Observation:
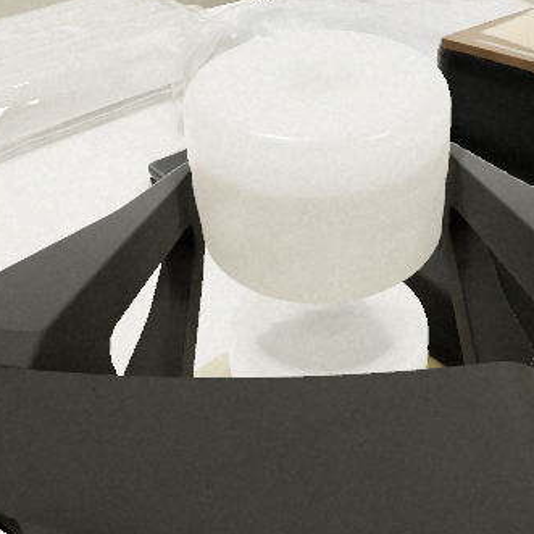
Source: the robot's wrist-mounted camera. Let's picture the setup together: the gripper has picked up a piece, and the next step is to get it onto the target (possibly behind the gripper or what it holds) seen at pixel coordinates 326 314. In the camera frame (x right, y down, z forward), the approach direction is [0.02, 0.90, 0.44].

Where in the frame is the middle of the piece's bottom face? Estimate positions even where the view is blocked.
(322, 214)

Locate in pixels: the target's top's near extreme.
(330, 387)

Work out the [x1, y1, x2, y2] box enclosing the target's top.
[231, 257, 421, 385]

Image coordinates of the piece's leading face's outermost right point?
(440, 208)

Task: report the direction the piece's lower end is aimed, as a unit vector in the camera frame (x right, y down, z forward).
[0.02, 0.84, 0.54]

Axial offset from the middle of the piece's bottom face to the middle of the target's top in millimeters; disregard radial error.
32.6 mm

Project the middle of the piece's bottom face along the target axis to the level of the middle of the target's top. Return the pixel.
(326, 321)

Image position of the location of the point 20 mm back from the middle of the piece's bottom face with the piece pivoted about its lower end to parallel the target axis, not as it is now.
(318, 134)

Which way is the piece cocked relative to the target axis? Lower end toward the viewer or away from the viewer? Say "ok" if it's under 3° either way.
Away

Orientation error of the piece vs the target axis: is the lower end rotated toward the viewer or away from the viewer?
Away

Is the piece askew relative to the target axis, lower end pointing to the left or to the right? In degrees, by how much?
0.4° right

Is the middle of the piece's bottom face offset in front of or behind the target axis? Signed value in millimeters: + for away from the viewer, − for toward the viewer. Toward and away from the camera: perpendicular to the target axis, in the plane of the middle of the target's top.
-2.6

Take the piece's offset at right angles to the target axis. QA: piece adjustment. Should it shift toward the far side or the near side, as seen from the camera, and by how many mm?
Far side, 2.6 mm
